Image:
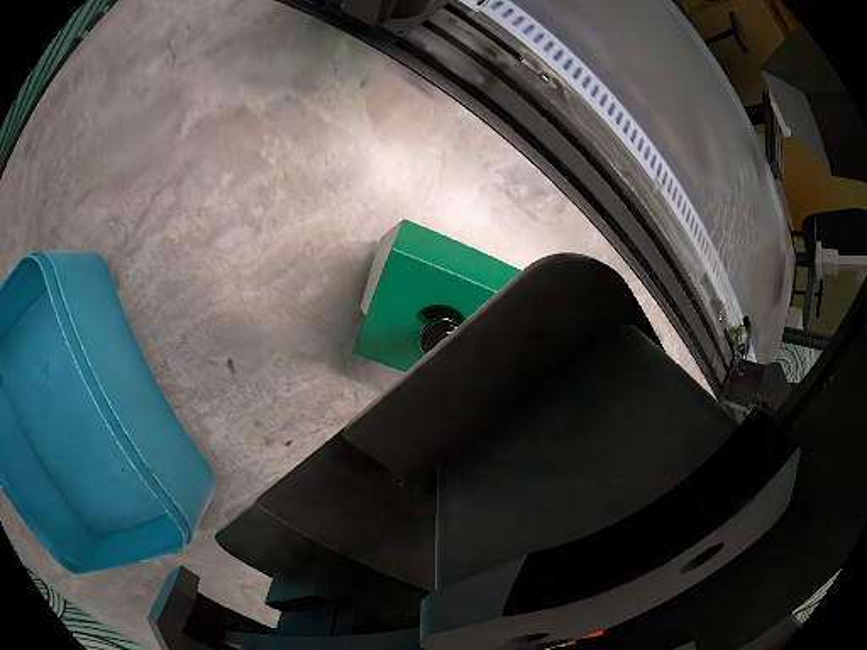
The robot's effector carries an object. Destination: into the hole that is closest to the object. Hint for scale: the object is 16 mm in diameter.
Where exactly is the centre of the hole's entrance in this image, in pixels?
[439, 327]

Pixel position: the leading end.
[440, 333]

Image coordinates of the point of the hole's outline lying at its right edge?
[467, 330]

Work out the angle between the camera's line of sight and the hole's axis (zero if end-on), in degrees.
40

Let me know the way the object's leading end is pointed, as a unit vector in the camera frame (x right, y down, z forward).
[-0.20, -0.57, 0.80]

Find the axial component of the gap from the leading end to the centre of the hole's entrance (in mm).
3.4

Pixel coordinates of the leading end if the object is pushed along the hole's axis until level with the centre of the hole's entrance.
[440, 327]

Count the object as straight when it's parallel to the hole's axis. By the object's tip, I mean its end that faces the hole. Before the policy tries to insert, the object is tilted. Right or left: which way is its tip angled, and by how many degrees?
Left, 16 degrees
